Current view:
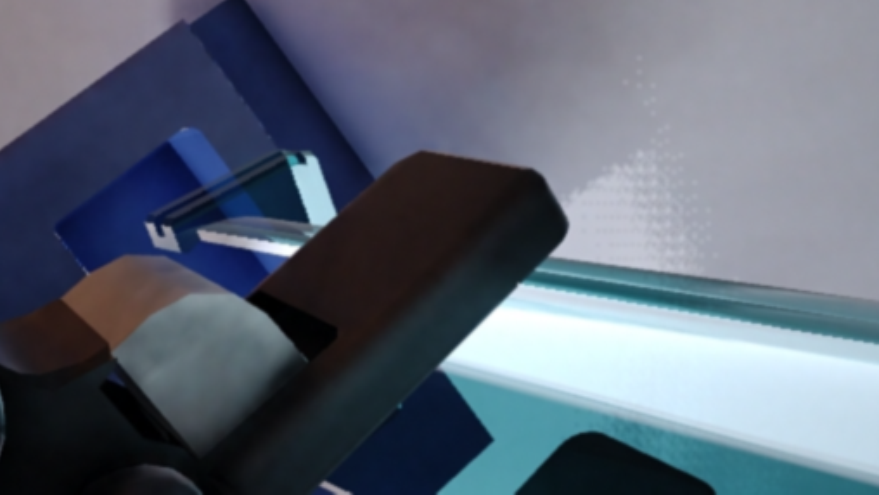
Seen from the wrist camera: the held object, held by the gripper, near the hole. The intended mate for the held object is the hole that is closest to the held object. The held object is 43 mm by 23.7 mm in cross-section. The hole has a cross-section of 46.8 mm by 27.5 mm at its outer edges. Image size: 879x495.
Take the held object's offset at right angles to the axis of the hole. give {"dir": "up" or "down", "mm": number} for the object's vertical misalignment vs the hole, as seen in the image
{"dir": "down", "mm": 1.9}

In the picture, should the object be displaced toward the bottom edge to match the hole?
No

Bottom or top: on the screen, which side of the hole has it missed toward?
bottom

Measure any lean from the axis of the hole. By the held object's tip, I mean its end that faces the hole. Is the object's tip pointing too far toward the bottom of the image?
No

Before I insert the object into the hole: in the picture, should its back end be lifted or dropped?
Lifted

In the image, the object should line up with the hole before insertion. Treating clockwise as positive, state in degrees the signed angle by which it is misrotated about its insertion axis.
+13°

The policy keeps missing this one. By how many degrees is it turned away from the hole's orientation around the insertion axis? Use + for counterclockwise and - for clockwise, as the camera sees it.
-13°

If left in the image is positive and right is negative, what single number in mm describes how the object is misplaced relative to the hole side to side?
-4.4 mm

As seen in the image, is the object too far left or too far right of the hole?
Too far right

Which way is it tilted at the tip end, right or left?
left
